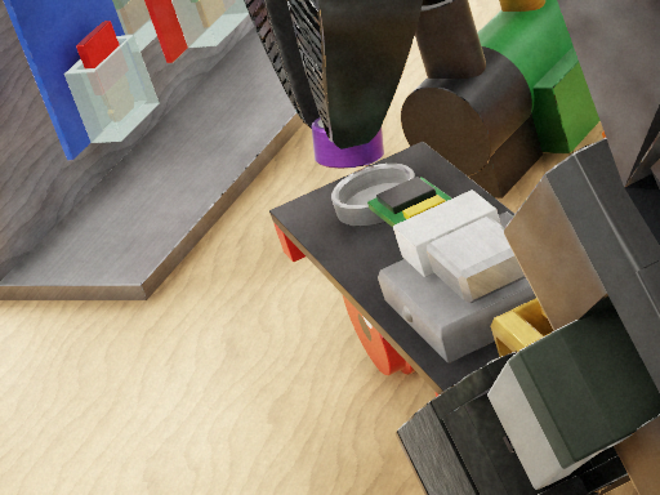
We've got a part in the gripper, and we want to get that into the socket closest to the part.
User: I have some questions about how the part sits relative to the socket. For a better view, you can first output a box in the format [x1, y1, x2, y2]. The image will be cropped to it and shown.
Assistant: [280, 120, 440, 280]
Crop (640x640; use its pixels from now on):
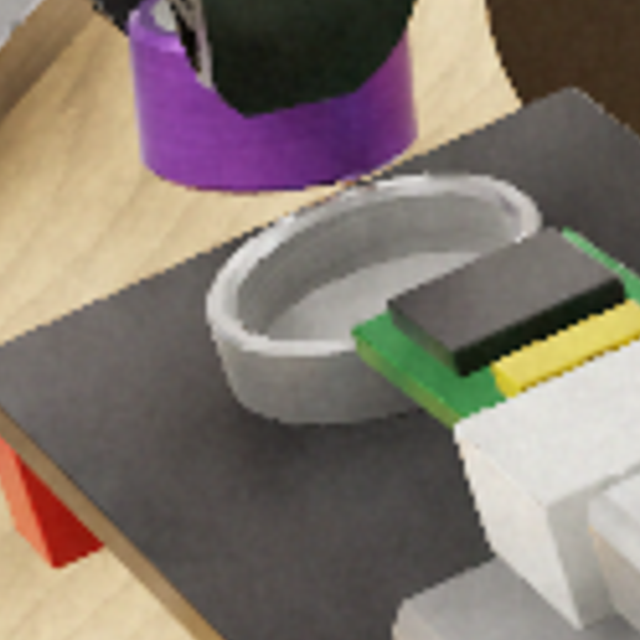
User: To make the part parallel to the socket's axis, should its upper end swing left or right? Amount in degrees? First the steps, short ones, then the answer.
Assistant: Lower end at [279, 151]
10 mm back along its center line: [266, 3]
If it were straight, that would be at [235, 16]
The difference has a component of 33.5 px right
At about 15.69 px/mm, that's 33.5 / 15.69 = 2.1 mm
Its upper end leans asin(2.1 / 10) = 12° that way, so its lower end points left
Final answer: 12 deg left
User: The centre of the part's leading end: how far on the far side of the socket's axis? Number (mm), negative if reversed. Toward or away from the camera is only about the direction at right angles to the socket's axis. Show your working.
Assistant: Lower end at [279, 151], socket at [371, 260]
Gap along the axis ≈ 14.8 mm
Pushed straight in, it lands at [343, 347]
Its miss has a component of 73.8 px closer to the camera
Scale that way ≈ 6.68 px/mm
Offset = 73.8 / 6.68 = 11.0 mm
Final answer: -11.0
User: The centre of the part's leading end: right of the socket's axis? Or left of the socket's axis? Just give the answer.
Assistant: left
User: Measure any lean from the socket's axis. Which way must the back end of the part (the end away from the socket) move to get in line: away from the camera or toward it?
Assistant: Toward it
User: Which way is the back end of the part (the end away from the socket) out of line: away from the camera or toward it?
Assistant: Away from the camera
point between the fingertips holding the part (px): [247, 65]
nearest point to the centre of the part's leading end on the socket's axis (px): [309, 67]
